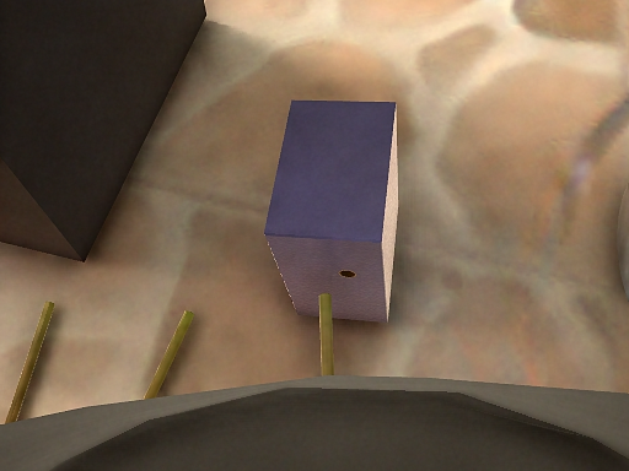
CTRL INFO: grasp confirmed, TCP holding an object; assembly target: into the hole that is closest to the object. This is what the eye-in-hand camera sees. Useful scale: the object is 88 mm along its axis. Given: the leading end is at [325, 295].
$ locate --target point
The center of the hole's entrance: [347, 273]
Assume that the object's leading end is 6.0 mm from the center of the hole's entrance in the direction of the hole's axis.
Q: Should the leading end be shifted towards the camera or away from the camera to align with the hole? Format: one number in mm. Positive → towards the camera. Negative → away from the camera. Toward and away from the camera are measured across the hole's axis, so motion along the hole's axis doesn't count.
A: 5.2

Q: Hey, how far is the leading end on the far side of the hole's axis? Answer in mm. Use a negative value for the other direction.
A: 5.2

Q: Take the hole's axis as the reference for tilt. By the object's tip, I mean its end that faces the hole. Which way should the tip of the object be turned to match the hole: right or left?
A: Right

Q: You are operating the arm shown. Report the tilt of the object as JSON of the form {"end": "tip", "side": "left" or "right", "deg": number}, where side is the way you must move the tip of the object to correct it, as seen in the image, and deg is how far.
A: {"end": "tip", "side": "right", "deg": 8.9}

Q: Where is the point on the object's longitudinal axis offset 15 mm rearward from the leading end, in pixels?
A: [326, 341]

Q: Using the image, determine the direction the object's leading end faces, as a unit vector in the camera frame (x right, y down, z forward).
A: [-0.01, -0.88, 0.47]

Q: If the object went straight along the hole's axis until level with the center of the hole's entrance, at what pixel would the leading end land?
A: [327, 278]

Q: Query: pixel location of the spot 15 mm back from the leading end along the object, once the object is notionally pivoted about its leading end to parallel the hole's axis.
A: [318, 341]
